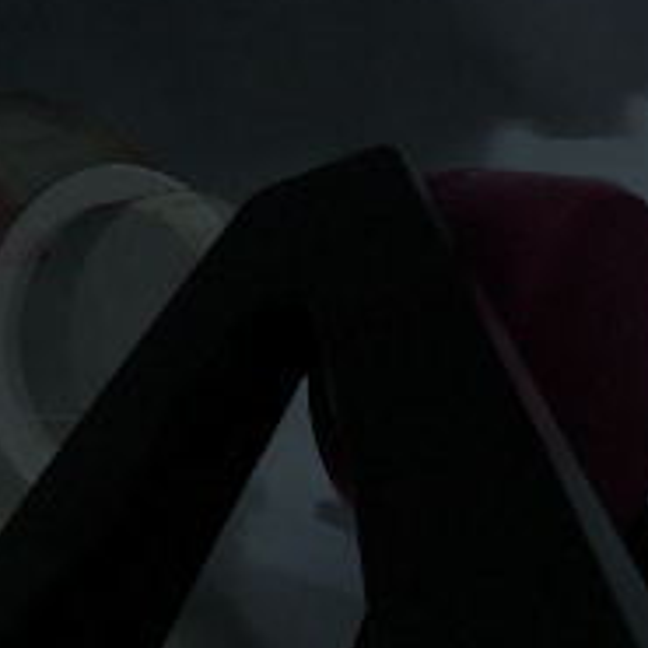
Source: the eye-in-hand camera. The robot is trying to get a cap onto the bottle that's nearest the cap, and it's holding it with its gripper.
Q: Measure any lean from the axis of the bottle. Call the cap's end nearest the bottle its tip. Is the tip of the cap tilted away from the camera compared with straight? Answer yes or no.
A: yes

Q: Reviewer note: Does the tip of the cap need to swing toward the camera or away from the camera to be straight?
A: The tip needs to swing 2° toward the camera.

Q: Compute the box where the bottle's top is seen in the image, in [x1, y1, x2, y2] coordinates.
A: [71, 188, 302, 490]

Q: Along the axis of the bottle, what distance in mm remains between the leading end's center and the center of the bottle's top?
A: 15.3 mm

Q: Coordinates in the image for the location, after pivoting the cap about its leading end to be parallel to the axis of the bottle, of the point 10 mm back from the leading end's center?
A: (541, 348)

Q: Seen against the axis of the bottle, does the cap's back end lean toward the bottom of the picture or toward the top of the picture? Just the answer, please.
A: Down

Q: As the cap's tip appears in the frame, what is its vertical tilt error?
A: Tip tilted up

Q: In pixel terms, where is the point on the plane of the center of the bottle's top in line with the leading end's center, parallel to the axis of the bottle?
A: (308, 357)

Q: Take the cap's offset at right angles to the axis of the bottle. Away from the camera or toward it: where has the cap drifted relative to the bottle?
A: Away from it

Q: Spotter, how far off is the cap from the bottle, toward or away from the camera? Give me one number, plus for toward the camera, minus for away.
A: -13.1 mm

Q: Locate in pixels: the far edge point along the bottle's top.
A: (304, 336)

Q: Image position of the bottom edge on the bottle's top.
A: (205, 490)

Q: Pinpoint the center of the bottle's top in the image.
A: (197, 339)

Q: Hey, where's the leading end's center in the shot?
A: (439, 352)

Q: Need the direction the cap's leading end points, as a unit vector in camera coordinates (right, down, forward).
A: [-0.79, -0.08, 0.61]
